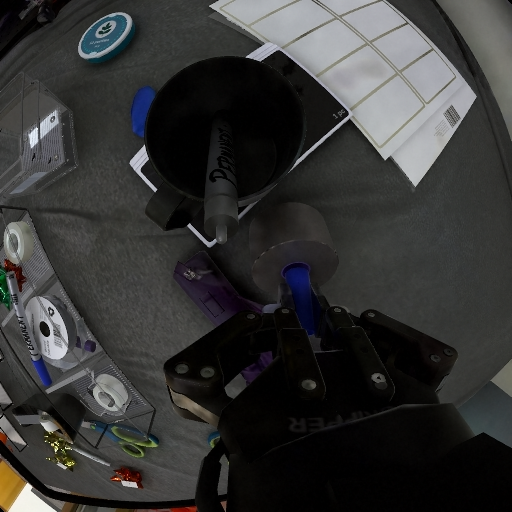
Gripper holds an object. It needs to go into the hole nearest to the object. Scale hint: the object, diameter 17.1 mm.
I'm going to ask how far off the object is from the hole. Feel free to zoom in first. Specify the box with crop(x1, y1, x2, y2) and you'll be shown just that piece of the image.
crop(230, 250, 340, 360)
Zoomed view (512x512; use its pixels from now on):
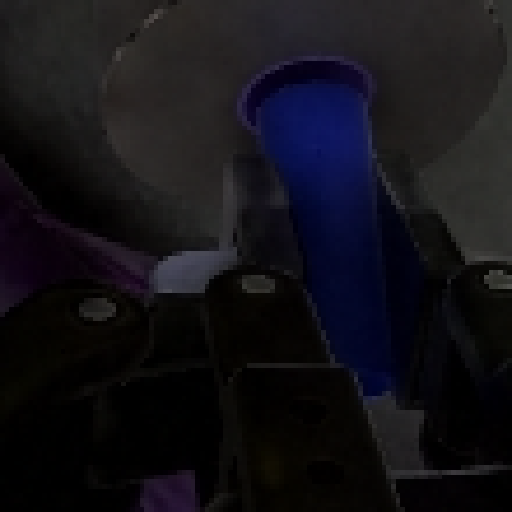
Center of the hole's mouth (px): x=306, y=100

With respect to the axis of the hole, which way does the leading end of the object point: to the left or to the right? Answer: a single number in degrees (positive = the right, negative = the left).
4
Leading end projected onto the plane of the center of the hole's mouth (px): x=309, y=99

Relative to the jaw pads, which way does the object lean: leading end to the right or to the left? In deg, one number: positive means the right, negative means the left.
-2

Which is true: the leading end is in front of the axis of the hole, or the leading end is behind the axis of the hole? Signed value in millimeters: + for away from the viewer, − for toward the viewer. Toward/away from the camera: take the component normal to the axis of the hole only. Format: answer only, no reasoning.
0
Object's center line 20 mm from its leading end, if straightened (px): x=333, y=220
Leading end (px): x=311, y=111
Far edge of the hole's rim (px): x=313, y=136
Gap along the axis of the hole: 2 mm

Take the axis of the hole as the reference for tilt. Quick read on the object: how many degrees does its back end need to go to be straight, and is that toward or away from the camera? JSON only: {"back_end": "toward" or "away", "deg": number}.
{"back_end": "toward", "deg": 4}
